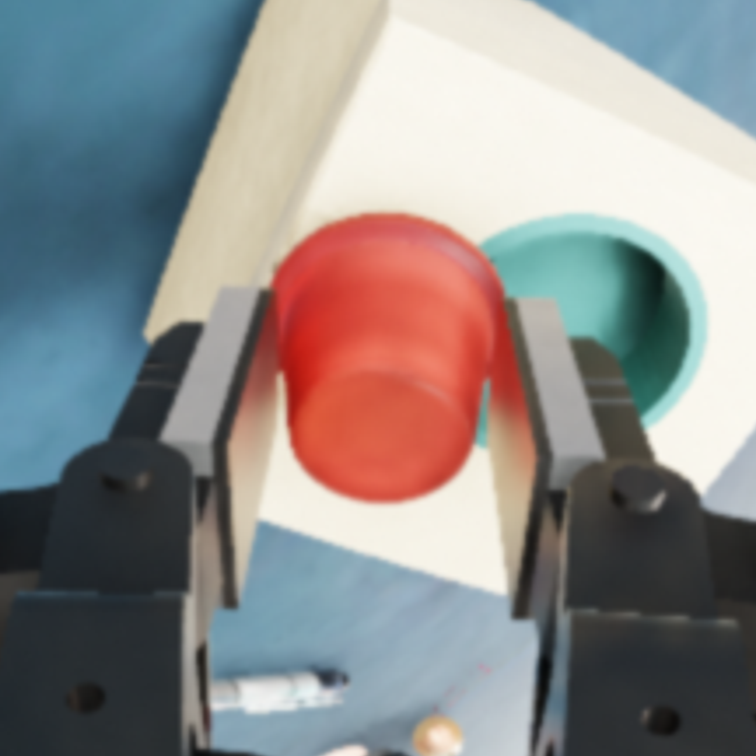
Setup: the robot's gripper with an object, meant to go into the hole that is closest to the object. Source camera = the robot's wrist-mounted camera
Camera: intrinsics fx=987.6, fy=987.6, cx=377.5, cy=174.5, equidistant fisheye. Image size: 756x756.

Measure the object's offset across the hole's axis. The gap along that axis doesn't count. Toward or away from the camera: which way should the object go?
Away from the camera

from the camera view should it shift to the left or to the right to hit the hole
to the right

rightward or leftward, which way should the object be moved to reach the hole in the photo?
rightward
